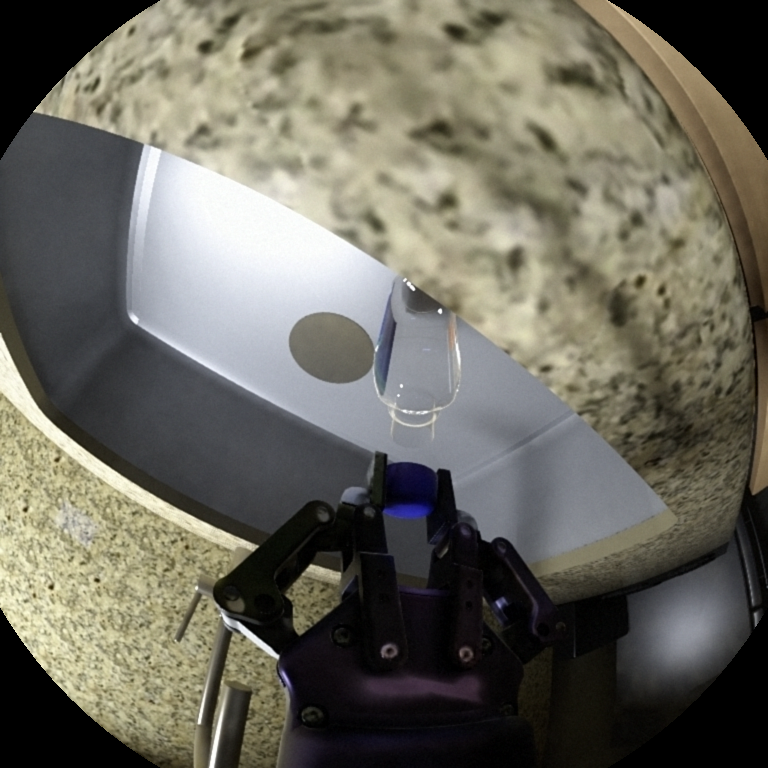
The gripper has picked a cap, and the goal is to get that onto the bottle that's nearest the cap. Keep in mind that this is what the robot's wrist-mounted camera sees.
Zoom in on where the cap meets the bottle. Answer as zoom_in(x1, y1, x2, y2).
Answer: zoom_in(340, 320, 550, 530)
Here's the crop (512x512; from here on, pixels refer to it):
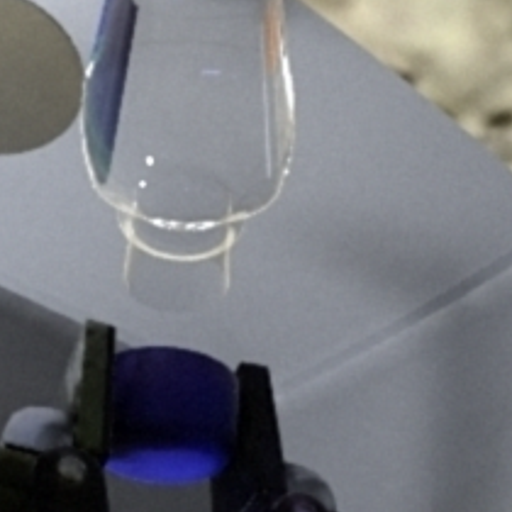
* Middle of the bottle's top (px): (180, 225)
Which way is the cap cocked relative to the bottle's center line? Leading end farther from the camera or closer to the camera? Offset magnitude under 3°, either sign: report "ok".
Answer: ok
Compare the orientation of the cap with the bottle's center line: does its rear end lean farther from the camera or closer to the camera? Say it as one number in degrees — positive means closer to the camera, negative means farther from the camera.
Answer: 0
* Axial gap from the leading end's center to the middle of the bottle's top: 47 mm
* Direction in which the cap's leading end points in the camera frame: [0.13, -0.69, 0.71]
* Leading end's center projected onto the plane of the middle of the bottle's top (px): (181, 219)
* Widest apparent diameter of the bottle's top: 116 px
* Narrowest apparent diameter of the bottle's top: 75 px
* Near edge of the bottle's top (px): (183, 185)
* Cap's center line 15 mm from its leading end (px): (160, 443)
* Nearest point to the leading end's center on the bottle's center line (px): (166, 386)
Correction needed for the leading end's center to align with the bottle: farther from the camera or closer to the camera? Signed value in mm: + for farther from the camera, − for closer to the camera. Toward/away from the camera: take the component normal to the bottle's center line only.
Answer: 2
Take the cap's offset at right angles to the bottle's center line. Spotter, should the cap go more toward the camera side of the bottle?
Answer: No
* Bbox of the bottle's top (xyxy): [123, 185, 238, 261]
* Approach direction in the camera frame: [0.13, -0.69, 0.71]
